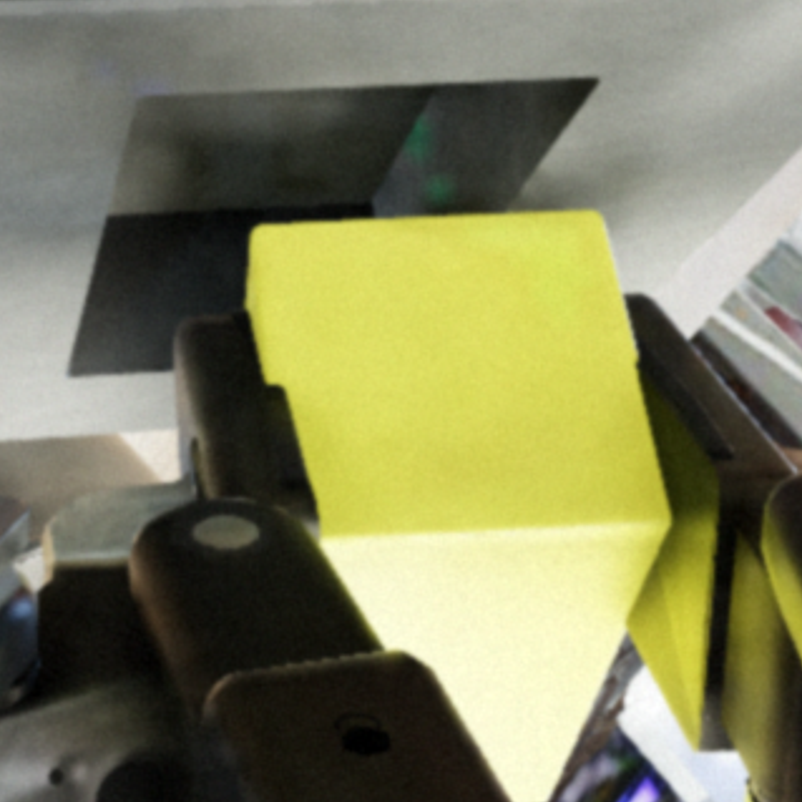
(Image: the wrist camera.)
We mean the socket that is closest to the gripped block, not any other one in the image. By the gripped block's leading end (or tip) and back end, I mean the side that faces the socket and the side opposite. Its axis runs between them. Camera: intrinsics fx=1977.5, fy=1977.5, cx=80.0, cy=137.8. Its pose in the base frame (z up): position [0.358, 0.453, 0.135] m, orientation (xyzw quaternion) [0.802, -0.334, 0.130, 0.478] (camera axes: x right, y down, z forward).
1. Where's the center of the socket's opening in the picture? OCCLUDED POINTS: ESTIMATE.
[290, 250]

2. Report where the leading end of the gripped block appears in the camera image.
[390, 398]

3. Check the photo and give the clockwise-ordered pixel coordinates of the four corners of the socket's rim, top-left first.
[138, 96], [604, 76], [396, 358], [62, 378]

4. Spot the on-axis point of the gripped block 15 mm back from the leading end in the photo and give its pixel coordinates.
[414, 543]

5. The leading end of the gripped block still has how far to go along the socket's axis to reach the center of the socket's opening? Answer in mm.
8.8 mm

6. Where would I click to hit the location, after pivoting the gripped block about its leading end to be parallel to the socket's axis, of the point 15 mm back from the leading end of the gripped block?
[416, 556]

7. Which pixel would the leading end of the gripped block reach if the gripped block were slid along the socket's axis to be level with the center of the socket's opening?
[376, 310]

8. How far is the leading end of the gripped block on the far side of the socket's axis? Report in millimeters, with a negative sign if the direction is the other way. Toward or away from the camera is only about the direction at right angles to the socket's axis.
19.6

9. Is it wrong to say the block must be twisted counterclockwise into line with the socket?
Yes

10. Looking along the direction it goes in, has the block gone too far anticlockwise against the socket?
Yes

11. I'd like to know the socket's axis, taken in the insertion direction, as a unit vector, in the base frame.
[0.48, -0.02, -0.87]

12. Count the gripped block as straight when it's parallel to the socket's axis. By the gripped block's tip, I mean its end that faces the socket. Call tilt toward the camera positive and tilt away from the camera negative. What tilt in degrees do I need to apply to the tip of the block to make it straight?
+14°

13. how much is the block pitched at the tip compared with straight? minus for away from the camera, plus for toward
-14°

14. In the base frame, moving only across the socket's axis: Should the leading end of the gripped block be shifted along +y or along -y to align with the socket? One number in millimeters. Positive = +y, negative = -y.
20.7

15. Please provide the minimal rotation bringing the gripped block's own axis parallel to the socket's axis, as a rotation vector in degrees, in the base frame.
[12, -3, 7]

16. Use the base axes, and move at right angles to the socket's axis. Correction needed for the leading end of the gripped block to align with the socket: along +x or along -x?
-x
